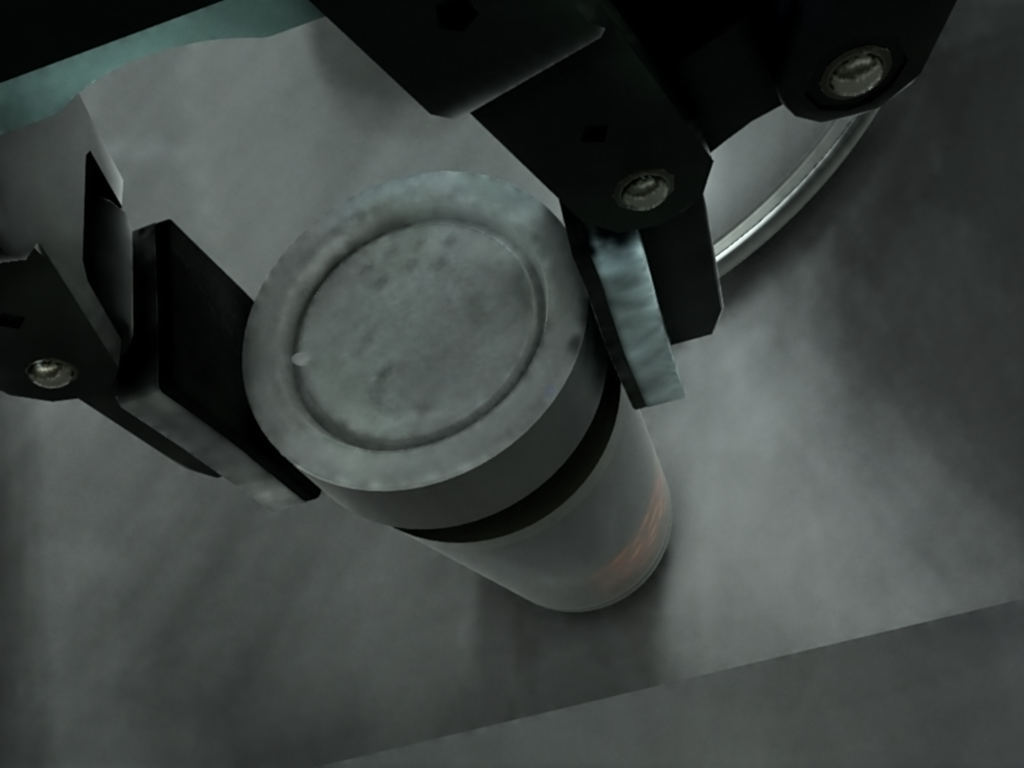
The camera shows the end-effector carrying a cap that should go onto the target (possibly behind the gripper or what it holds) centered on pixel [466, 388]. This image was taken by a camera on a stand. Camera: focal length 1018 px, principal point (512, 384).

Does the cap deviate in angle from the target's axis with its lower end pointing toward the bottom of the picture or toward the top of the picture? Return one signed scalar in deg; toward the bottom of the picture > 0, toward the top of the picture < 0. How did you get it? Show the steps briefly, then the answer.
Lower end at (442, 370)
10 mm back along its center line: (414, 330)
If it were straight, that would be at (416, 342)
The difference has a component of 13.2 px toward the top of the picture
At about 8.28 px/mm, that's 13.2 / 8.28 = 1.6 mm
Its upper end leans asin(1.6 / 10) = 9° that way, so its lower end points toward the bottom of the picture
So: 9
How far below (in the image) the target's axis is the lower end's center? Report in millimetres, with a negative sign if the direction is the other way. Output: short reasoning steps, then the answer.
Lower end at (442, 370), target at (466, 388)
Gap along the axis ≈ 9.2 mm
Pushed straight on, it lands at (463, 392)
Its miss has a component of 4.2 px toward the bottom of the picture
Scale that way ≈ 7.32 px/mm
Offset = 4.2 / 7.32 = 0.6 mm
So: 0.6
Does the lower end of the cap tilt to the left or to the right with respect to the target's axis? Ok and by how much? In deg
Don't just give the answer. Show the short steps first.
Lower end at (442, 370)
10 mm back along its center line: (414, 330)
If it were straight, that would be at (416, 342)
The difference has a component of 3.0 px to the left
At about 8.45 px/mm, that's 3.0 / 8.45 = 0.4 mm
Its upper end leans asin(0.4 / 10) = 2° that way, so its lower end points to the right
So: Right, 2°
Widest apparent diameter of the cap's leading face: 333 px
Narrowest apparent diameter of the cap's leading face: 277 px
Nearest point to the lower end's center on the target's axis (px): (445, 365)
